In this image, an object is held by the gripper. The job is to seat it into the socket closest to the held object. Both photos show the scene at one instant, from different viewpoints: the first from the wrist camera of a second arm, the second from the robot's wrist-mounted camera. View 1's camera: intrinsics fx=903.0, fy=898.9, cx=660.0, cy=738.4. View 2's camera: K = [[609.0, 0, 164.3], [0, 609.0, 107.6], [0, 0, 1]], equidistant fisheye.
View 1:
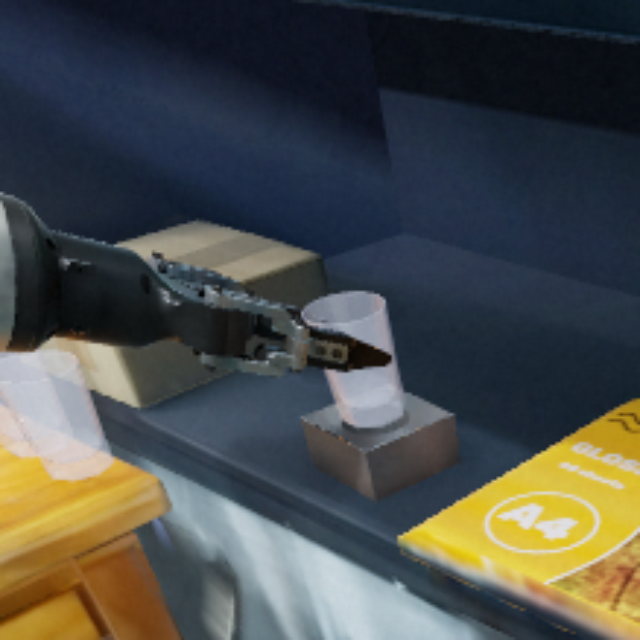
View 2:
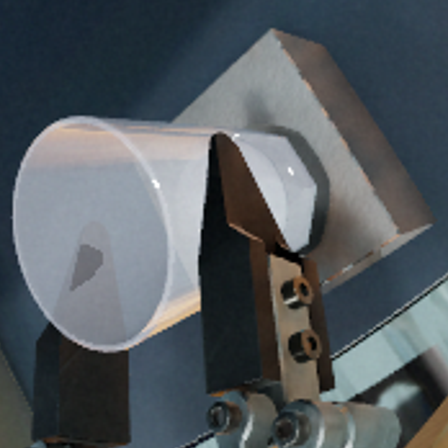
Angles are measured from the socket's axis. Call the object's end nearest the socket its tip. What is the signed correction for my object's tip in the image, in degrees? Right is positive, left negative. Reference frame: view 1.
-4°
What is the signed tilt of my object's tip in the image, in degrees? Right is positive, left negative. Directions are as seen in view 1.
4°
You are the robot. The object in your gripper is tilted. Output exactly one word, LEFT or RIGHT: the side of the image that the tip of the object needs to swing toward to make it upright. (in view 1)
LEFT
